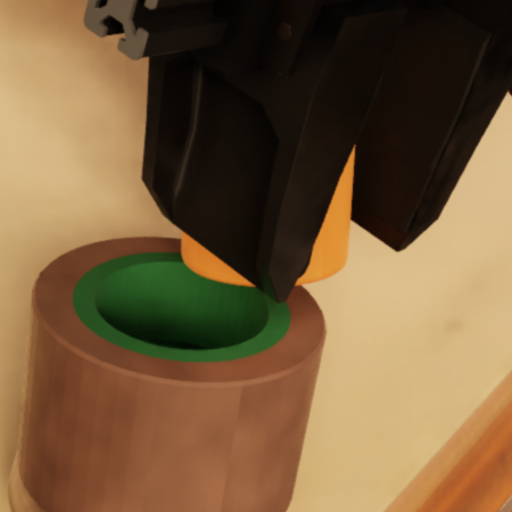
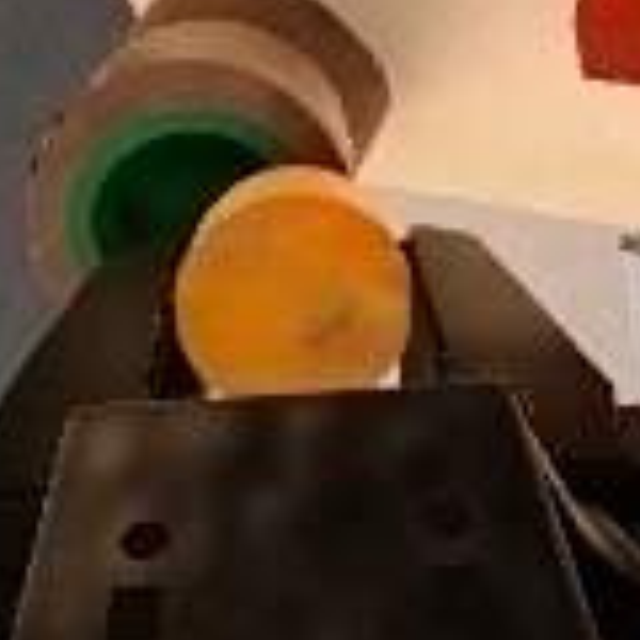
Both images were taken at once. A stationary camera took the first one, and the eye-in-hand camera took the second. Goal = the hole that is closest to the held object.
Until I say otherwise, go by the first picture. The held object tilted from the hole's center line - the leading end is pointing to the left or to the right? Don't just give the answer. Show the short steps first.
Leading end at [262, 260]
10 mm back along its center line: [265, 200]
If it were straight, that would be at [272, 204]
The difference has a component of 7.9 px to the left
At about 6.38 px/mm, that's 7.9 / 6.38 = 1.2 mm
Its rear end leans asin(1.2 / 10) = 7° that way, so its leading end points to the right
=> Right

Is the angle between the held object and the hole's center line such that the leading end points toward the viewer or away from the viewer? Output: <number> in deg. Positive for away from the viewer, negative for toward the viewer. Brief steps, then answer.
If it were straight, the held object would be seen about 64° from end-on
It's seen about 71° from end-on
Its rear end leans 71 - 64 = 7° away from the viewer, so its leading end points toward the viewer
=> -7

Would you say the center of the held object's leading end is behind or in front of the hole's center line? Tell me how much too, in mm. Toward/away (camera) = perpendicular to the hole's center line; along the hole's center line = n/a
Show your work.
The first picture: leading end at [262, 260], hole at [180, 303]
The second picture: leading end at [293, 259], hole at [192, 223]
Let g be the gap along the axis, d the offset away from the first picture's camera, and s the offset to the right in the first picture
s ≈ 11.7 mm
In the first picture it looks 8.6 mm out along the axis: 0.88 g + 0.48 d - 0.01 s = 8.6
In the second picture it looks 0.8 mm out along the axis: 0.37 g - 0.79 d + 0.49 s = 0.8
Solving: g = 5.2 mm, d = 8.7 mm
=> 8.7 mm behind
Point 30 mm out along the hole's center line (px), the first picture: [207, 124]
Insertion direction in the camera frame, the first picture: [-0.14, 0.87, 0.47]
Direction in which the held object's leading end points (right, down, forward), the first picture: [-0.03, 0.94, 0.35]
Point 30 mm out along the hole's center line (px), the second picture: [163, 318]
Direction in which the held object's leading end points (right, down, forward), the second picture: [-0.03, -0.12, 0.99]
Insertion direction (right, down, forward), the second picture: [-0.01, -0.30, 0.95]
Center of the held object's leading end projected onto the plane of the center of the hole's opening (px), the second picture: [294, 245]
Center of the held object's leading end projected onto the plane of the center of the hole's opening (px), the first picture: [257, 289]
